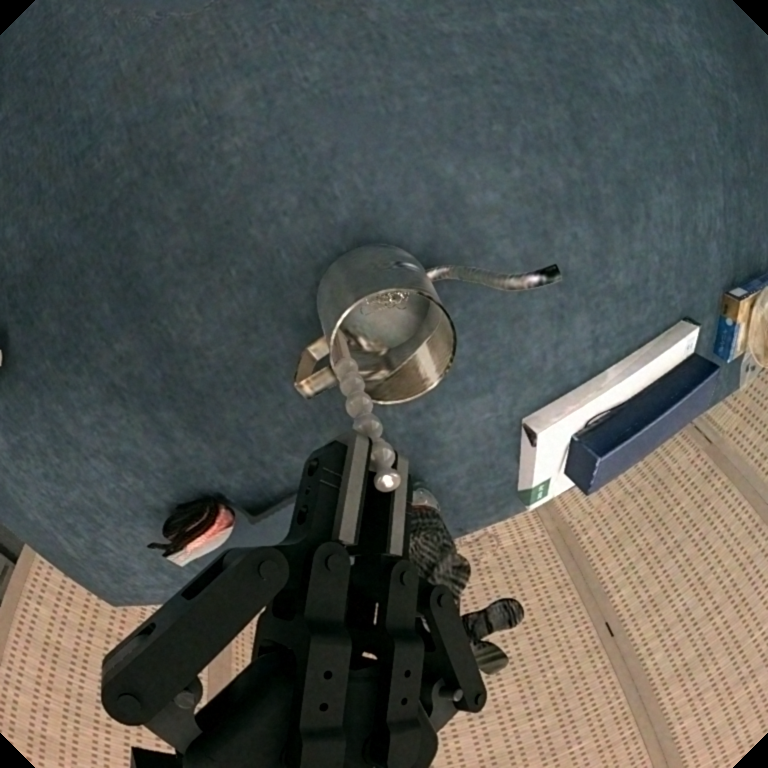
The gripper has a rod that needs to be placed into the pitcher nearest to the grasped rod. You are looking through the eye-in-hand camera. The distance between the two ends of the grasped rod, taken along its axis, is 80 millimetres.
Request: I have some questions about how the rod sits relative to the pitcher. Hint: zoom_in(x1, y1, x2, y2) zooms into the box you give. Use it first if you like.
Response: zoom_in(160, 210, 550, 600)
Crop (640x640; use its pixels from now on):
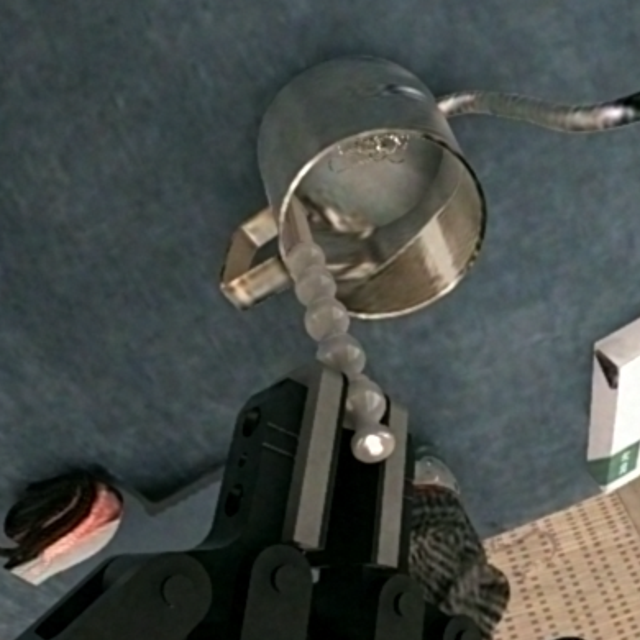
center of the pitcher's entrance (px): (385, 230)
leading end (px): (305, 257)
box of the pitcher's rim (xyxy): [283, 134, 482, 314]
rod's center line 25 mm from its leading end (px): (320, 300)
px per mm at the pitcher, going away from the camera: 2.9
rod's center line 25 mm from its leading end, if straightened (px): (311, 304)
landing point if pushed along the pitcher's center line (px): (305, 255)
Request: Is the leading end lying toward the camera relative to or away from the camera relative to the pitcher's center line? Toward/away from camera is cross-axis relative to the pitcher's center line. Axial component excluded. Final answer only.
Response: away
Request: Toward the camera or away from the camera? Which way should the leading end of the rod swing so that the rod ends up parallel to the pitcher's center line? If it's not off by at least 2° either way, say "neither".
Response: neither
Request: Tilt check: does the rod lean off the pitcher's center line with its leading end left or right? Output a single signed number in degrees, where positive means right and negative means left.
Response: -6
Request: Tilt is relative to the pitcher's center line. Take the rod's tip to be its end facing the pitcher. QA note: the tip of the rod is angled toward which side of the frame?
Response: Left
